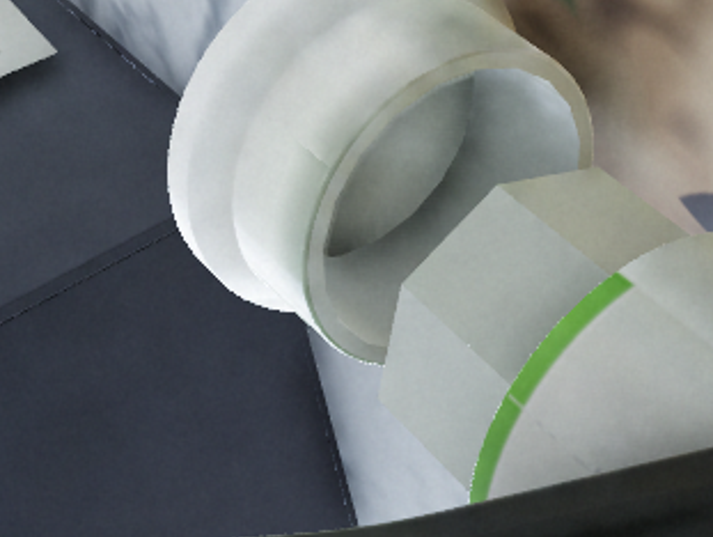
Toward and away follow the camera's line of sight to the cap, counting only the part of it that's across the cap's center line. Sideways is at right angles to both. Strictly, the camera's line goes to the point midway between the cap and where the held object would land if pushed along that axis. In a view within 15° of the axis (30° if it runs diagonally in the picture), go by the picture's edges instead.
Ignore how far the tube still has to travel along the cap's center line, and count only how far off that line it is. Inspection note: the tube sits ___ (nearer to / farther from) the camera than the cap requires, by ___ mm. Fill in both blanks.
Nearer to, 5.1 mm

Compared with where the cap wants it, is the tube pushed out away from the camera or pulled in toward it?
Pulled in

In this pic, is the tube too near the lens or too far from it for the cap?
Too near

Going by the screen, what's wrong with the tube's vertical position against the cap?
It's low

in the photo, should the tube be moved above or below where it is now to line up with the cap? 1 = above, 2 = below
1
